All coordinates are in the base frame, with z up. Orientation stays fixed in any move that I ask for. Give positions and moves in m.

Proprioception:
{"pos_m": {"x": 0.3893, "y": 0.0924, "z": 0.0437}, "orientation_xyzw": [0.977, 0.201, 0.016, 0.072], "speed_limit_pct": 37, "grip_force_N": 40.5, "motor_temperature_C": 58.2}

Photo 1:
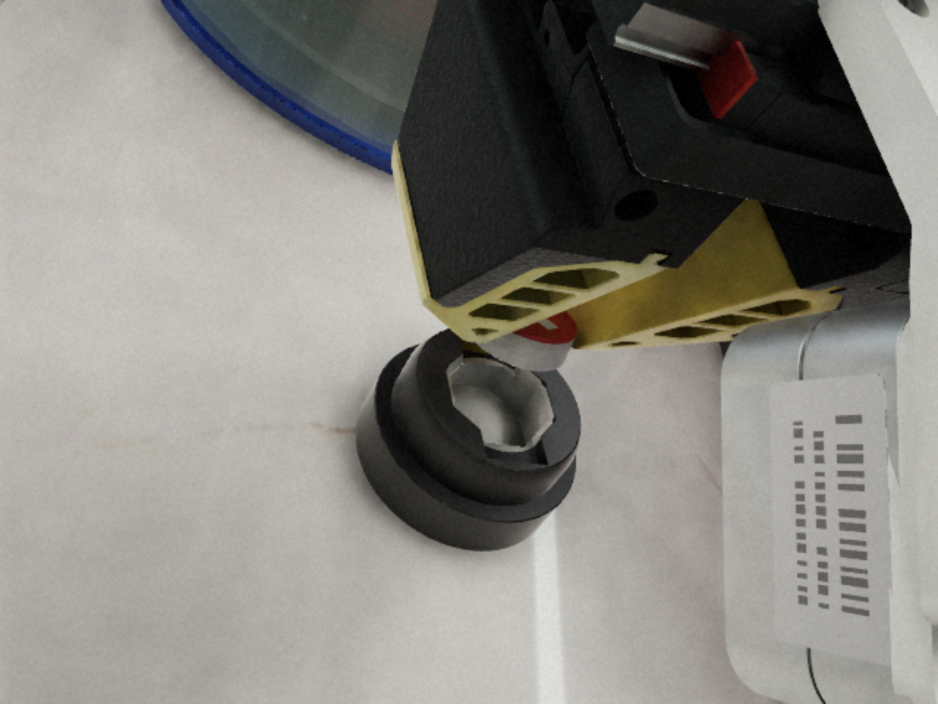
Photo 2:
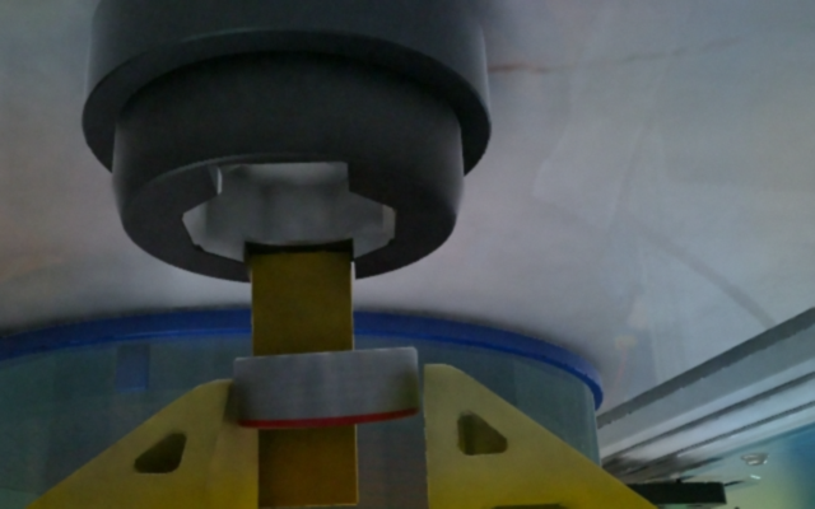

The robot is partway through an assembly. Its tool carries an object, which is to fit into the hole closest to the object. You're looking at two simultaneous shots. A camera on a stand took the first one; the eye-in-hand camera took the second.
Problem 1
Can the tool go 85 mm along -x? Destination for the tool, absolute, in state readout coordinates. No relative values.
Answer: {"x": 0.3043, "y": 0.0924, "z": 0.0437}
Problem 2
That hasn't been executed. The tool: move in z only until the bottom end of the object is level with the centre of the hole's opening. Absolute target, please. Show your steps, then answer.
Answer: Now at {"x": 0.3893, "y": 0.0924, "z": 0.0437}
Move by {"x": 0.0000, "y": 0.0000, "z": -0.0157}
x: 0.3893 + 0.0000 = 0.3893
y: 0.0924 + 0.0000 = 0.0924
z: 0.0437 - 0.0157 = 0.0280
=> {"x": 0.3893, "y": 0.0924, "z": 0.0280}
